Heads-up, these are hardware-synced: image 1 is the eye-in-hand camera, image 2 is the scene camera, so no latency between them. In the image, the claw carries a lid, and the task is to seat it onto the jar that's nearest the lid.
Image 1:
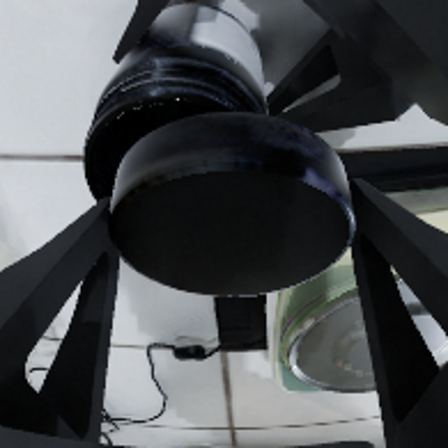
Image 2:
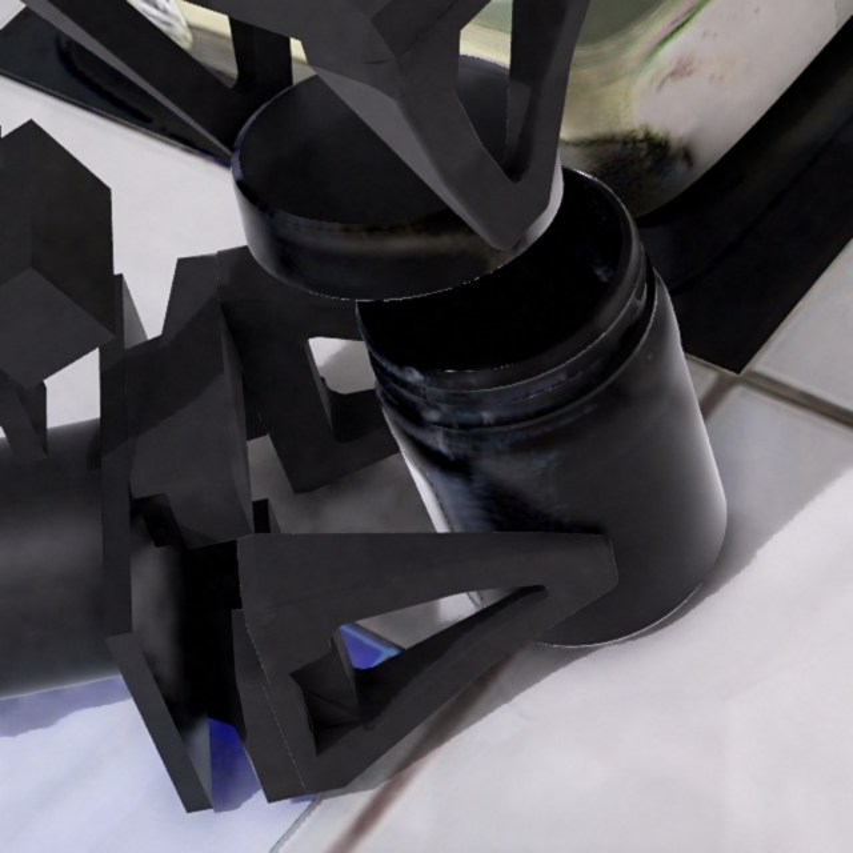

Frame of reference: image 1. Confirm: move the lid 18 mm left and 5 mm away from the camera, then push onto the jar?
No. Tilt the lid's rear end 3° left and 12° toward the camera, pivoting on its leading end. Then make that move, and push it straight on.
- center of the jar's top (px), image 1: [172, 180]
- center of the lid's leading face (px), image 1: [231, 197]
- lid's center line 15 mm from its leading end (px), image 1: [232, 241]
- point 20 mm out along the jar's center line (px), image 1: [164, 225]
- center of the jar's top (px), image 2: [491, 261]
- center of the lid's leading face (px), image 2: [403, 203]
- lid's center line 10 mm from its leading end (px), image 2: [395, 162]
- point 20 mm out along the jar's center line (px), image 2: [465, 191]
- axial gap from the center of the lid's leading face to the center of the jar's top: 11 mm
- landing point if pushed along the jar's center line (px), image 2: [417, 240]
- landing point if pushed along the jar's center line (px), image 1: [231, 174]
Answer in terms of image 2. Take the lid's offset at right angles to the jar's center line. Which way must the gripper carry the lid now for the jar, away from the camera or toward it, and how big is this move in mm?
Toward the camera, 13 mm.
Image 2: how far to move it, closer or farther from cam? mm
closer, 13 mm
